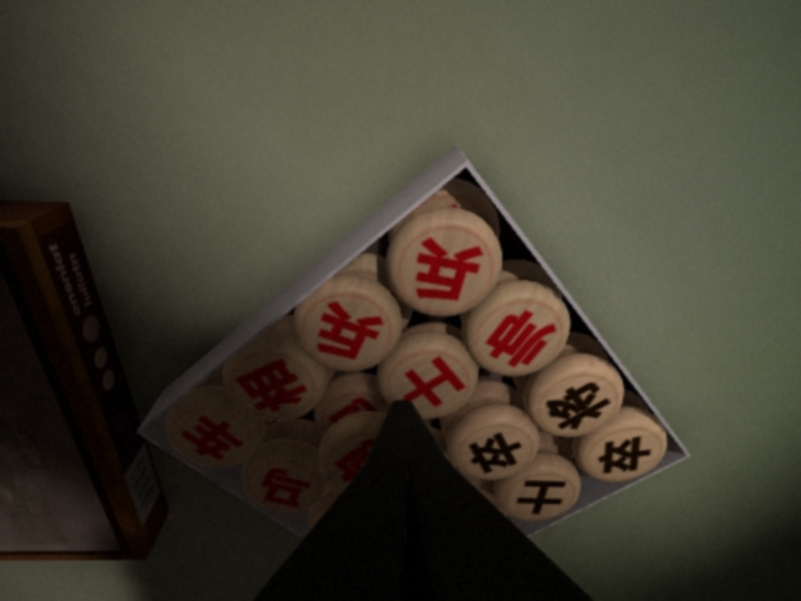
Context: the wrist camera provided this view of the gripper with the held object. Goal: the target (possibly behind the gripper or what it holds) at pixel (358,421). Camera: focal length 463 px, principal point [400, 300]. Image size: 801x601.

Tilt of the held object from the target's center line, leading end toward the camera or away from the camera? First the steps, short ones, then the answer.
If it were straight, the held object would be seen about 47° from end-on
It's seen about 40° from end-on
Its tail end leans 47 - 40 = 7° toward the camera, so its leading end points away from the camera
So: away
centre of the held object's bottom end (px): [369, 446]
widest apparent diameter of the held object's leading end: 91 px
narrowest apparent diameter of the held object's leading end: 73 px
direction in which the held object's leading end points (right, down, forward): [-0.01, -0.38, 0.93]
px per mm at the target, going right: 3.4
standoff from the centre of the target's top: 9.2 mm
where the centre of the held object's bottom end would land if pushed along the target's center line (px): [370, 422]
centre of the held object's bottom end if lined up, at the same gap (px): [356, 445]
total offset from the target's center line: 3.6 mm
